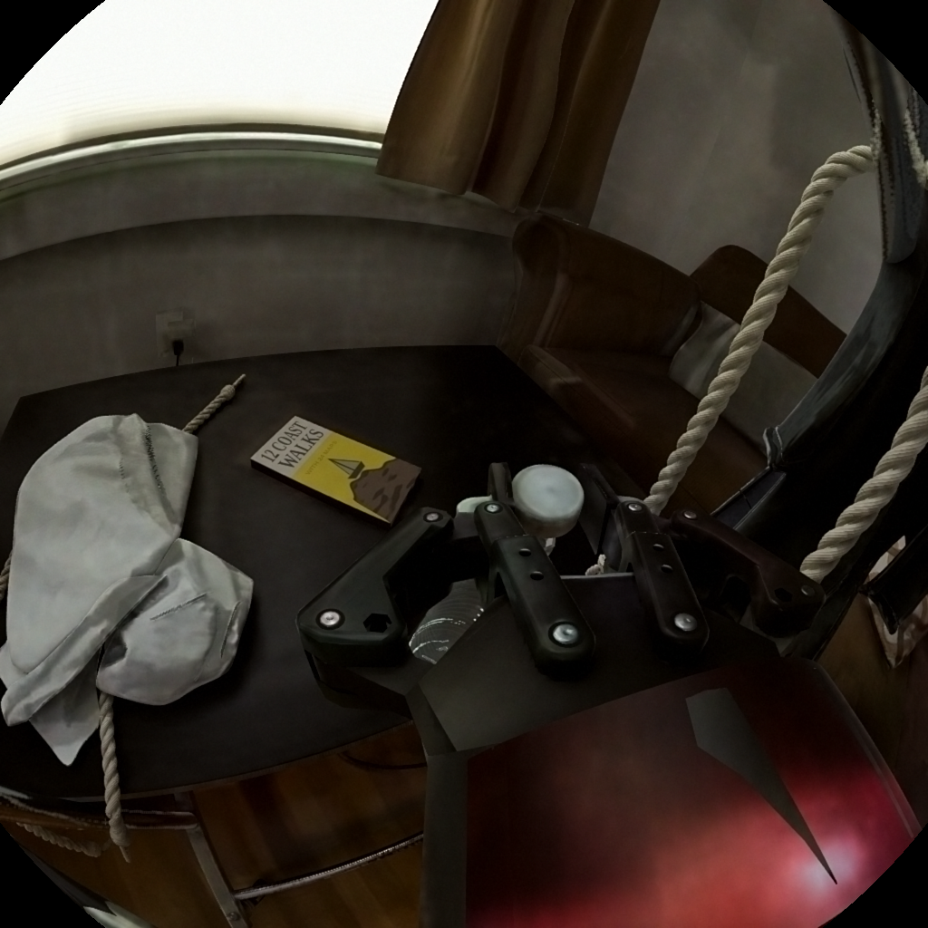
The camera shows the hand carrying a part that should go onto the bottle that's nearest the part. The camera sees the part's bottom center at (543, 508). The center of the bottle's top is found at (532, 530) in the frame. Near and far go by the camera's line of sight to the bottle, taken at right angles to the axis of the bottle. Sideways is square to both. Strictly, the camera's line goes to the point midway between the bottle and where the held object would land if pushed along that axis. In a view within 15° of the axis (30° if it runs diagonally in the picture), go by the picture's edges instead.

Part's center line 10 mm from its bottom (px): (547, 493)
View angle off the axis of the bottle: 46°
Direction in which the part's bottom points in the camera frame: [0.01, 0.69, 0.73]
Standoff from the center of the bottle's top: 19 mm
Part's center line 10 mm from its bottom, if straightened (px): (553, 492)
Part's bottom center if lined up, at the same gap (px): (549, 502)
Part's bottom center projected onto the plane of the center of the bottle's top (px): (526, 536)
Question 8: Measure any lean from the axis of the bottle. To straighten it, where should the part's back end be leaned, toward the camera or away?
It should be leaned away from the camera.
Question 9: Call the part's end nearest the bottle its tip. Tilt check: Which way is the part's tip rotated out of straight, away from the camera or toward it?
The tip is rotated 12° away from the camera.
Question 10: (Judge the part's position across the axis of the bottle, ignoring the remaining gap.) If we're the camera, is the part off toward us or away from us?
toward us
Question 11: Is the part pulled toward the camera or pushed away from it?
pulled
